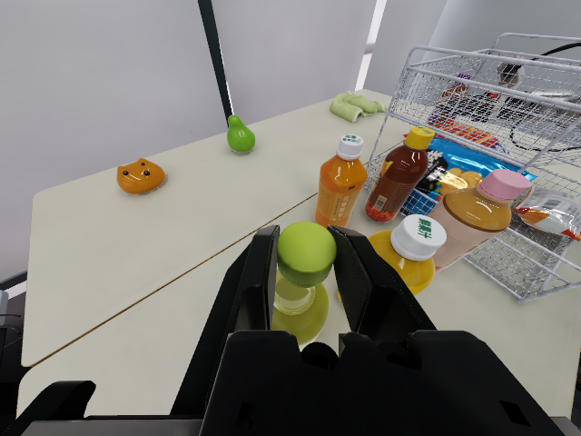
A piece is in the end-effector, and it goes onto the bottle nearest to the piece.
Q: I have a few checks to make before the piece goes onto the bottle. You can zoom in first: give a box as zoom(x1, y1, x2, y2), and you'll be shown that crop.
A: zoom(250, 230, 360, 340)
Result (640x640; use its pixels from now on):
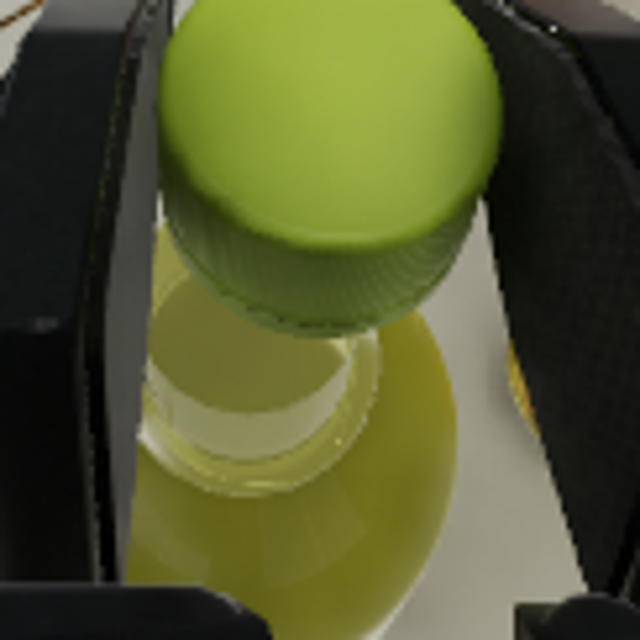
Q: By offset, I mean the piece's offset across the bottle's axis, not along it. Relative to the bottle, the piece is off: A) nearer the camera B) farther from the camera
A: B
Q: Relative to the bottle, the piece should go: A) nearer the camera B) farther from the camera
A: A
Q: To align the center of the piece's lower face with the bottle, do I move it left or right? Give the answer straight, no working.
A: Left
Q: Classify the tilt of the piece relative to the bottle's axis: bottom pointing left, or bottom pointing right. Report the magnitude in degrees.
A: Left, 1°
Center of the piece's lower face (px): (314, 183)
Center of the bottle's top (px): (248, 292)
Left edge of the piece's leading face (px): (162, 168)
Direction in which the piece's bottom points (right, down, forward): [-0.01, 0.64, 0.77]
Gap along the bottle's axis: 17.4 mm
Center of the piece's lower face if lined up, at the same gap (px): (249, 220)
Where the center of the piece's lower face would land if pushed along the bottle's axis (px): (305, 258)
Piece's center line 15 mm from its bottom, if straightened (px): (324, 100)
